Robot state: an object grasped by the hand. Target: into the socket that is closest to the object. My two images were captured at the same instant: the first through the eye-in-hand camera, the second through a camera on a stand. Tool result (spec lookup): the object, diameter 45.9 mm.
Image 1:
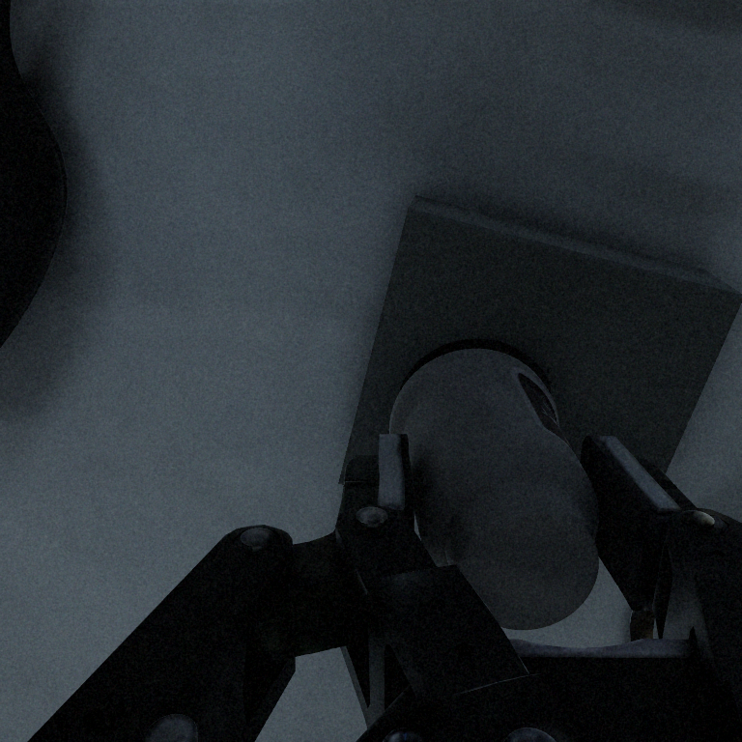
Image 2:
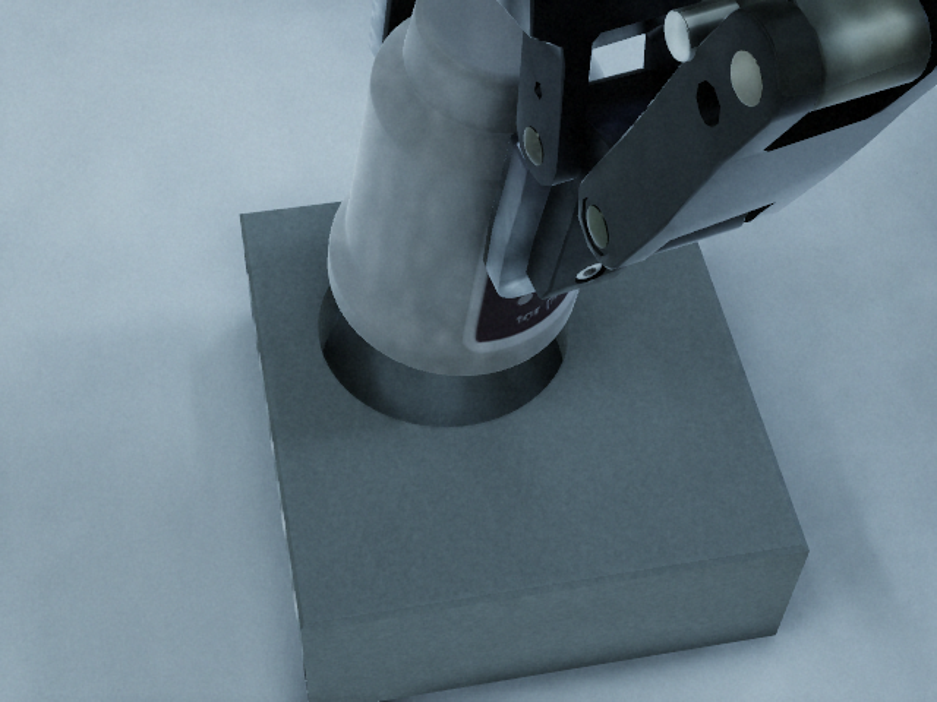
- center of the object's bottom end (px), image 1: (470, 426)
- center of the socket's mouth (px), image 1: (474, 415)
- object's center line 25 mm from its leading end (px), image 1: (484, 465)
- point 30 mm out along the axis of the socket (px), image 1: (476, 461)
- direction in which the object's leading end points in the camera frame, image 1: [0.00, -0.30, 0.95]
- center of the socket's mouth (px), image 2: (443, 323)
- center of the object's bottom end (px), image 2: (452, 271)
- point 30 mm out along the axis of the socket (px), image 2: (447, 219)
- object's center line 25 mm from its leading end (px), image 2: (469, 190)
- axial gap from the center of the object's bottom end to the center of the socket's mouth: 13 mm
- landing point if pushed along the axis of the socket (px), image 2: (451, 315)
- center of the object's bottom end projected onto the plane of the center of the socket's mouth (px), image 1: (470, 408)

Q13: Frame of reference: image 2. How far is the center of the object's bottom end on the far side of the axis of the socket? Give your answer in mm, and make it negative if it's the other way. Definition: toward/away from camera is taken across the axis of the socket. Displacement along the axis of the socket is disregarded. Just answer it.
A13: 2

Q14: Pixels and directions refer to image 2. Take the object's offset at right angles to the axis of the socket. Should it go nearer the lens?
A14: Yes

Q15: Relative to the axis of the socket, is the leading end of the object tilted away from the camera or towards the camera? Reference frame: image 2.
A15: away

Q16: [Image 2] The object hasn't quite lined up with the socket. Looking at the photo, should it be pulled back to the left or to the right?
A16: It should be pulled back to the left.

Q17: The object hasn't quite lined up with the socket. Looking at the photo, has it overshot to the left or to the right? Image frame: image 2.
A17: It has overshot to the right.

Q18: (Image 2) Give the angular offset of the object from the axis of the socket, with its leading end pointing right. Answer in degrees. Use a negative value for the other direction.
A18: -5

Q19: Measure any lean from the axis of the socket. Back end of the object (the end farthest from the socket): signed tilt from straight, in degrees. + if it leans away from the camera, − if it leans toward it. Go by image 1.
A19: -2°

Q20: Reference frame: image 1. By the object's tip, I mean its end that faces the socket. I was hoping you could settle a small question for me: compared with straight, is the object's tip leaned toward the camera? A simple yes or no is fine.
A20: No
